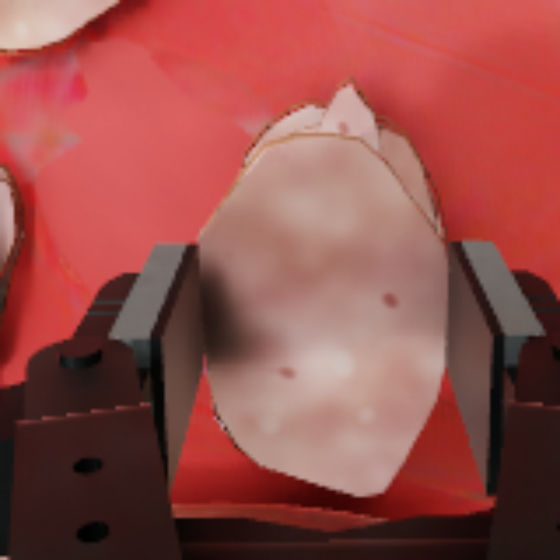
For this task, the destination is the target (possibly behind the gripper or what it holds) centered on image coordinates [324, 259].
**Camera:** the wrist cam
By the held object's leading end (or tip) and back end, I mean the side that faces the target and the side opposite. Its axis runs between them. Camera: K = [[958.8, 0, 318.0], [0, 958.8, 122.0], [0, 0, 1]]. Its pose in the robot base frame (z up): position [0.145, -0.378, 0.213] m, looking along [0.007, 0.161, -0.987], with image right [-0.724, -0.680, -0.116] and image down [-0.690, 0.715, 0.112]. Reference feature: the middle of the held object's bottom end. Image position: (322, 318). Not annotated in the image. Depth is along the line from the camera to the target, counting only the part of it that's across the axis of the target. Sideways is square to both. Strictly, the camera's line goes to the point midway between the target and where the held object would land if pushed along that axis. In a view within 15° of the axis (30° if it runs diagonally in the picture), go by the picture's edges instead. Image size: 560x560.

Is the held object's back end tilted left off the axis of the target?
no

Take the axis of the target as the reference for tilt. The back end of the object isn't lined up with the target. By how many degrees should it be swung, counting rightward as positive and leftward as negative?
-10°

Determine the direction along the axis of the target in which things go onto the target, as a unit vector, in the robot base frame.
[0.00, 0.00, -1.00]

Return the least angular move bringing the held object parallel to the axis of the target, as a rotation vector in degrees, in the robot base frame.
[2, 11, 0]

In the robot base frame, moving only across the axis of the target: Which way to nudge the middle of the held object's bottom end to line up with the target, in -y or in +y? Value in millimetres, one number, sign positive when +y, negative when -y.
3

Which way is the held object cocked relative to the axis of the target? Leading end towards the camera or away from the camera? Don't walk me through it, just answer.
towards

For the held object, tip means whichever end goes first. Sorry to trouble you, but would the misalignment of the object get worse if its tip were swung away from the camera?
No

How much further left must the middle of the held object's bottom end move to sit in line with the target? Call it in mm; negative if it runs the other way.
4

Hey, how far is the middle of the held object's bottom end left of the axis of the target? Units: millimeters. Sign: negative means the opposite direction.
-4

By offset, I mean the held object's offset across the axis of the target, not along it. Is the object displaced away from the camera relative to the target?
No

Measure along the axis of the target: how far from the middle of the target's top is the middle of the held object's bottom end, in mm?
Hard to tell at this size: probably 25 to 46 mm. A closer look would help.

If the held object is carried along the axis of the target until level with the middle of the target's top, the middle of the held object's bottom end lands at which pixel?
(344, 257)
